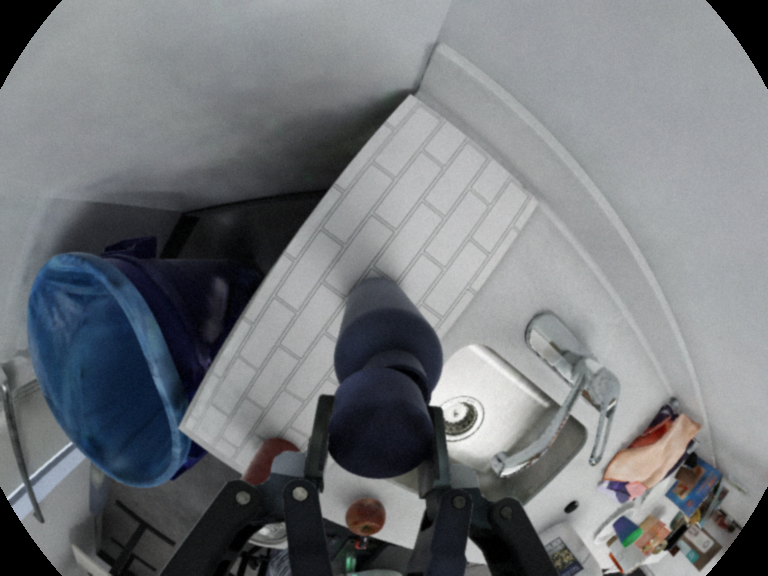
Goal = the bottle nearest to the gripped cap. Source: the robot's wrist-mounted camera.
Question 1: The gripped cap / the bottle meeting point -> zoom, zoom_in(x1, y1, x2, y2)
zoom_in(240, 290, 430, 480)
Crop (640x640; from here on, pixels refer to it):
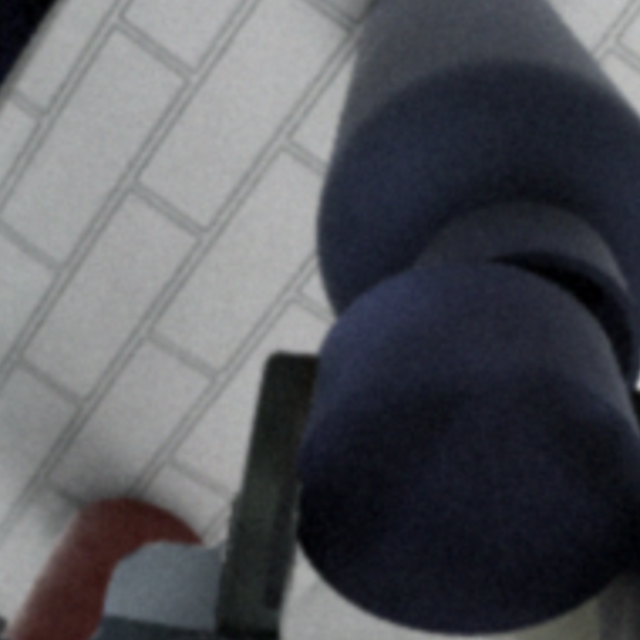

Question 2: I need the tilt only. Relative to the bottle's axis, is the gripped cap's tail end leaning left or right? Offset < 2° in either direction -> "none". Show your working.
Leading end at (464, 395)
20 mm back along its center line: (470, 481)
If it were straight, that would be at (473, 479)
The difference has a component of 3.2 px left
At about 8.32 px/mm, that's 3.2 / 8.32 = 0.4 mm
Its tail end leans asin(0.4 / 20) = 1° that way, so its leading end points right
=> none

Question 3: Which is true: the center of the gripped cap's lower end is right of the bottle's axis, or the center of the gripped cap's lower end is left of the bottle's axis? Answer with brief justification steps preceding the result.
Leading end at (464, 395), bottle at (527, 360)
Gap along the axis ≈ 13.3 mm
Pushed straight on, it lands at (460, 349)
Its miss has a component of 64.9 px left
Scale that way ≈ 6.66 px/mm
Offset = 64.9 / 6.66 = 9.7 mm
=> left

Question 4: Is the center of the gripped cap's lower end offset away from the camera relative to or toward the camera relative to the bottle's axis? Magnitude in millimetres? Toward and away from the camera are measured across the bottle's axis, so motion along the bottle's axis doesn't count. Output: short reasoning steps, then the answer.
Leading end at (464, 395), bottle at (527, 360)
Gap along the axis ≈ 13.3 mm
Pushed straight on, it lands at (460, 349)
Its miss has a component of 21.3 px toward the camera
Scale that way ≈ 5.66 px/mm
Offset = 21.3 / 5.66 = 3.8 mm
=> toward, 3.8 mm

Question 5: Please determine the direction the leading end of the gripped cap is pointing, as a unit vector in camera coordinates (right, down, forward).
[-0.05, -0.17, 0.98]

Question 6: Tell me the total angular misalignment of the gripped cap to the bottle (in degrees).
1°

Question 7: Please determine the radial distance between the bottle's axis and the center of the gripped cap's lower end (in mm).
10.4 mm
